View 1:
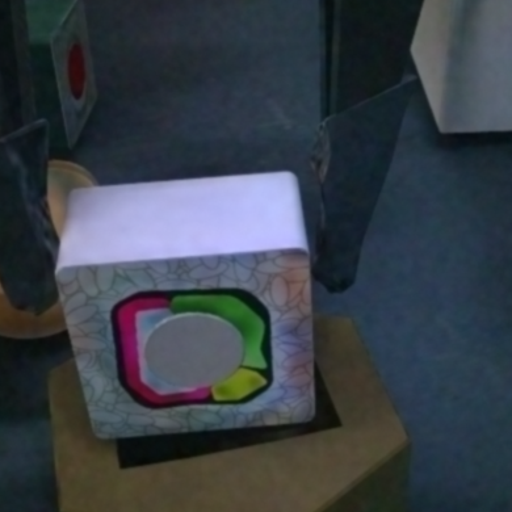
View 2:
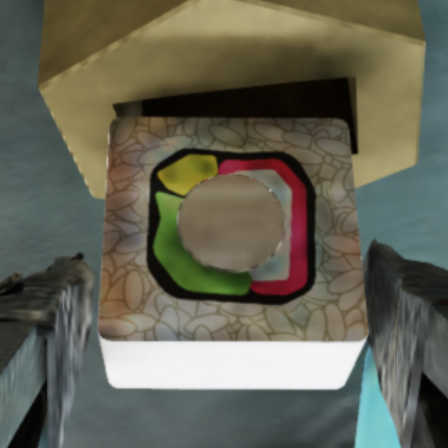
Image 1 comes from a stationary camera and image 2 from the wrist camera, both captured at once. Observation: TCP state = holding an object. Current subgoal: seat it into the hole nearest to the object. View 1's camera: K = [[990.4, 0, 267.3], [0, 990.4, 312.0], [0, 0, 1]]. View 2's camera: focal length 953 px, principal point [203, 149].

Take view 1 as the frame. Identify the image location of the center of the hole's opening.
[220, 402]
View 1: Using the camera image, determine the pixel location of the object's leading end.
[204, 386]
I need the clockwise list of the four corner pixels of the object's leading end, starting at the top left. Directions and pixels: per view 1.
[103, 354], [304, 338], [315, 421], [95, 440]
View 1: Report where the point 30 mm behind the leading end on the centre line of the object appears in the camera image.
[186, 250]
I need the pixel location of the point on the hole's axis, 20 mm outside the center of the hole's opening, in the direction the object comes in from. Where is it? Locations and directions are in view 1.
[212, 315]
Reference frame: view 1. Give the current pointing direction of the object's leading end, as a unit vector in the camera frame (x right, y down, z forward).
[0.06, 0.76, 0.65]
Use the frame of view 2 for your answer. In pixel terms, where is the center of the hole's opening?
[240, 130]
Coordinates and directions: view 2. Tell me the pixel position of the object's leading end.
[226, 152]
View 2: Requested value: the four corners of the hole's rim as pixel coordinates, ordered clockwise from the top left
[111, 102], [355, 74], [358, 155], [141, 177]
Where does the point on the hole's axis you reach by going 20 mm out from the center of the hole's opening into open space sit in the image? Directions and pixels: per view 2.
[246, 236]
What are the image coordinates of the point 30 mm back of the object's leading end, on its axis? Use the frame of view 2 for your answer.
[229, 325]
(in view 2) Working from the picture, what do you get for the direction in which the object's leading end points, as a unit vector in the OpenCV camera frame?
[0.00, -0.86, 0.52]
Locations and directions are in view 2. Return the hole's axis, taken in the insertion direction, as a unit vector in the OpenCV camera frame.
[-0.03, -0.84, 0.55]
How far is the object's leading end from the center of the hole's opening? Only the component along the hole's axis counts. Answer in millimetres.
4.3 mm
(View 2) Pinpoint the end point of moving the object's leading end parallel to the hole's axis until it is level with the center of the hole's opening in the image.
[225, 130]
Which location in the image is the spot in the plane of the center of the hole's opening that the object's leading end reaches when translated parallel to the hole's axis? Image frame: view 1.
[206, 404]
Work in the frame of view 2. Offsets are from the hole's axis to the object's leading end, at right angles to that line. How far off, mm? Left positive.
2.5 mm
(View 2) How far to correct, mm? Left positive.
-2.5 mm
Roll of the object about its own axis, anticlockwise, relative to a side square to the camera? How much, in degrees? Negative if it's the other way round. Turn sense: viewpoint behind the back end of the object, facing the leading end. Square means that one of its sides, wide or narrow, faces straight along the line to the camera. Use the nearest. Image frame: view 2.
-3
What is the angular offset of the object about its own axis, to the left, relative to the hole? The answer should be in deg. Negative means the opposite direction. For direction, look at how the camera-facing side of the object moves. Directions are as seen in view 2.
-10
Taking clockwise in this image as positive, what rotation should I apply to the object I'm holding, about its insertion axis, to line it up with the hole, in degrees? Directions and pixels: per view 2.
-10°
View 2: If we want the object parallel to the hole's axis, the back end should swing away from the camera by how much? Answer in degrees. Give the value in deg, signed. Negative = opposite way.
-2
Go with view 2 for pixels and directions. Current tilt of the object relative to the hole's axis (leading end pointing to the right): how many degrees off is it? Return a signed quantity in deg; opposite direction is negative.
1
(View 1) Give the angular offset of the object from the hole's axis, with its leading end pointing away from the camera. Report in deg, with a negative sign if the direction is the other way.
2
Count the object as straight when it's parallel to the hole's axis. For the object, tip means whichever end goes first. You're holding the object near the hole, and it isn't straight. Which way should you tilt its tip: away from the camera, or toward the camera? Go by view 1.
toward
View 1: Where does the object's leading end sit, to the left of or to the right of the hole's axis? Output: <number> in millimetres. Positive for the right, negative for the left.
-2.5
